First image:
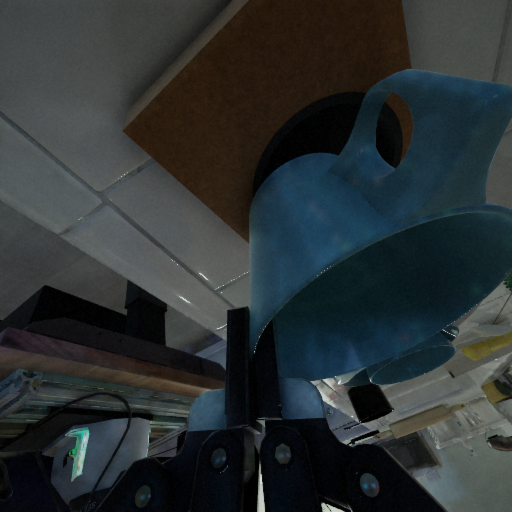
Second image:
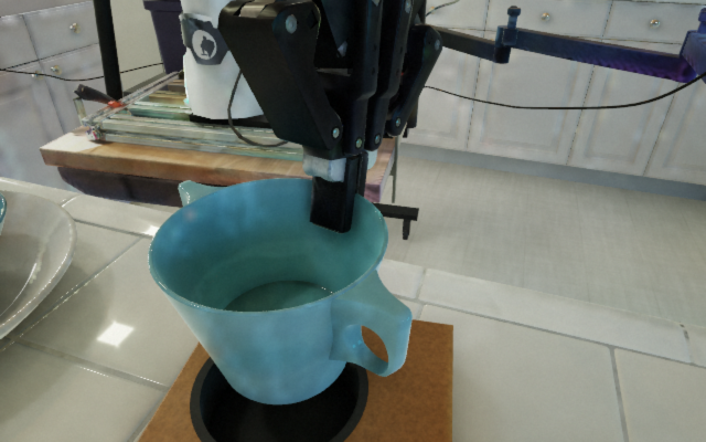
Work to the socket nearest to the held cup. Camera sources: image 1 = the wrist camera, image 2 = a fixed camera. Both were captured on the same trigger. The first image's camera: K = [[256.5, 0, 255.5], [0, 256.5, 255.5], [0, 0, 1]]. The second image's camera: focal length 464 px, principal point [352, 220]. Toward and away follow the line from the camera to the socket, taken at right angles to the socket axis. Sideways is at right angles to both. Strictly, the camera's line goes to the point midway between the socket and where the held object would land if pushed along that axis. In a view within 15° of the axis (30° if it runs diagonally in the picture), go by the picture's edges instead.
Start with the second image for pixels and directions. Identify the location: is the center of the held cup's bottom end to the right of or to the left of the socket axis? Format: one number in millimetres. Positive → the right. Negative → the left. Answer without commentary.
4.2
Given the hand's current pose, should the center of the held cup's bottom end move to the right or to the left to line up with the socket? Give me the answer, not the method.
Left
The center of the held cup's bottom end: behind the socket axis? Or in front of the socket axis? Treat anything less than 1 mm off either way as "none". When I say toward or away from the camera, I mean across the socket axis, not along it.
Behind
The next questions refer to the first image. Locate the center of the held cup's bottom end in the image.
[303, 207]
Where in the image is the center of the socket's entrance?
[328, 182]
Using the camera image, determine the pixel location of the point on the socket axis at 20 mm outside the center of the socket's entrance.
[347, 203]
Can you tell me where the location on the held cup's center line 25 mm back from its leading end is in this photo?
[323, 236]
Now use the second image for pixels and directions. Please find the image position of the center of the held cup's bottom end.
[286, 353]
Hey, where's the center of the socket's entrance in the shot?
[281, 384]
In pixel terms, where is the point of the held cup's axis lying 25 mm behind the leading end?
[282, 316]
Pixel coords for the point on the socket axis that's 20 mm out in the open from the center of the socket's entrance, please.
[277, 355]
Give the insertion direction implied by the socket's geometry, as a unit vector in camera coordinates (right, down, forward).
[-0.01, 0.84, 0.54]
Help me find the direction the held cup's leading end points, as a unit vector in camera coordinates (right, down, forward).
[0.01, 0.84, 0.54]
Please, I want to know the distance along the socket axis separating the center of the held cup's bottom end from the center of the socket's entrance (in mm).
1.2
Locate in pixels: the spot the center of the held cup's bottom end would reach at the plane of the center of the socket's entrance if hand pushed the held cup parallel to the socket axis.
[286, 354]
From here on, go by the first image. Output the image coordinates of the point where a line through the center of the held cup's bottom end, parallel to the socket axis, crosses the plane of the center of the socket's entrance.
[302, 206]
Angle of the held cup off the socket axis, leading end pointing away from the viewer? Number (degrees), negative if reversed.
-1
